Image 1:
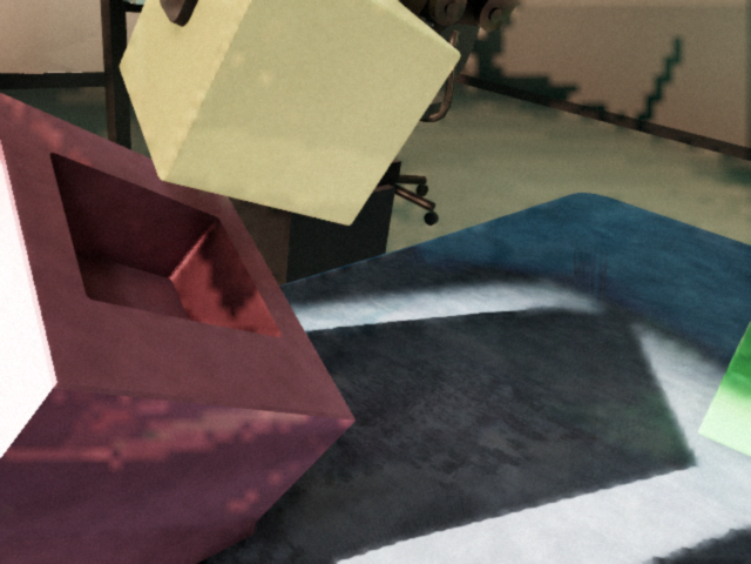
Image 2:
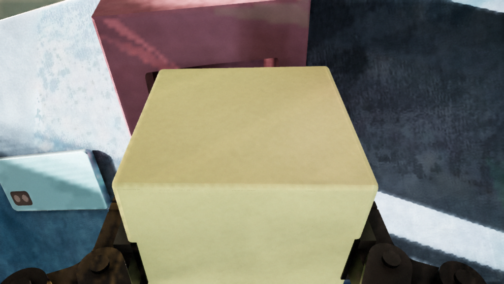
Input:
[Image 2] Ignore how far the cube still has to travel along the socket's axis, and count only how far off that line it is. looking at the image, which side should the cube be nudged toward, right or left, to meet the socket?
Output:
left
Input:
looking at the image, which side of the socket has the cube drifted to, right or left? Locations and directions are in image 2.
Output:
right
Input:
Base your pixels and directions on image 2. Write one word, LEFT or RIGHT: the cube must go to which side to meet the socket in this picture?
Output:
LEFT
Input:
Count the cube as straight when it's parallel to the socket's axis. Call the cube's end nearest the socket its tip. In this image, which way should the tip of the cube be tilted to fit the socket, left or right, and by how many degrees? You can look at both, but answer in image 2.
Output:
Left, 9 degrees
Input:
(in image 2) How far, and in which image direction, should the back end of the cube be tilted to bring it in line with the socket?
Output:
9° to the right
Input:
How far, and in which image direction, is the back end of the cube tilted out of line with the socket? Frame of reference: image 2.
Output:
9° to the left
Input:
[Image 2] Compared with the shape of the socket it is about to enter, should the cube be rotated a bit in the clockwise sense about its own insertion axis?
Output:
No
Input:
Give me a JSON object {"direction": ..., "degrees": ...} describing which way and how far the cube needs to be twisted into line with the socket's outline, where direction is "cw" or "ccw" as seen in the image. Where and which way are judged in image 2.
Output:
{"direction": "ccw", "degrees": 3}
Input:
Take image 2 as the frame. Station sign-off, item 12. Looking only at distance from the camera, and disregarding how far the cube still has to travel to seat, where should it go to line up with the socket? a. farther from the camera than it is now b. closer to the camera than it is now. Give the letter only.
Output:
a
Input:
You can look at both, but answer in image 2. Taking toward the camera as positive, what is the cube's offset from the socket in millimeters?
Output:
14.7 mm
